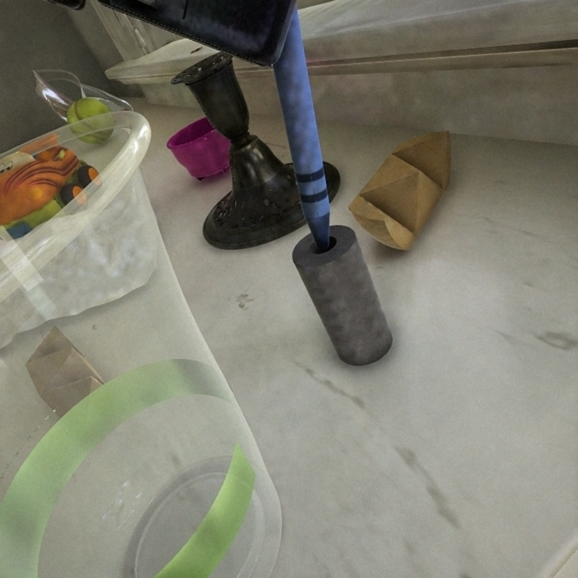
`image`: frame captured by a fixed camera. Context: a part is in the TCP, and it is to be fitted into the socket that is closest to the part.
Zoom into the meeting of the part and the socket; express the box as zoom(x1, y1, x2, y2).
zoom(230, 120, 410, 300)
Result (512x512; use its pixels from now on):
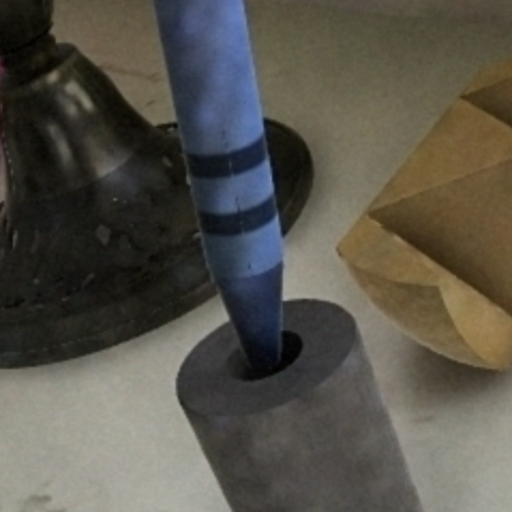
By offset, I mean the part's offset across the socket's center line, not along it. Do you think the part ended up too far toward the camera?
Yes
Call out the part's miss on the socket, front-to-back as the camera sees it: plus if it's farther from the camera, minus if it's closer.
-5.3 mm
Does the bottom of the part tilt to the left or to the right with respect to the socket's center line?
left
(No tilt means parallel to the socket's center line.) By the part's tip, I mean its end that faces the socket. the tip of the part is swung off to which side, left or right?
left
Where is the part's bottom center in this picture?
(264, 363)
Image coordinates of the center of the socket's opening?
(264, 355)
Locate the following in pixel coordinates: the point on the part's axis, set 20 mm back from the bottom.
(232, 190)
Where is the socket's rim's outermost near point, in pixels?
(272, 375)
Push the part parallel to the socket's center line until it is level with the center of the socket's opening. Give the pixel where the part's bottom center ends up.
(271, 380)
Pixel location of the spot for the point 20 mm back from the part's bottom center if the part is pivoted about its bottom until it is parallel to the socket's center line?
(197, 202)
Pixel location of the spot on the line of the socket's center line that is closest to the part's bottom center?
(257, 339)
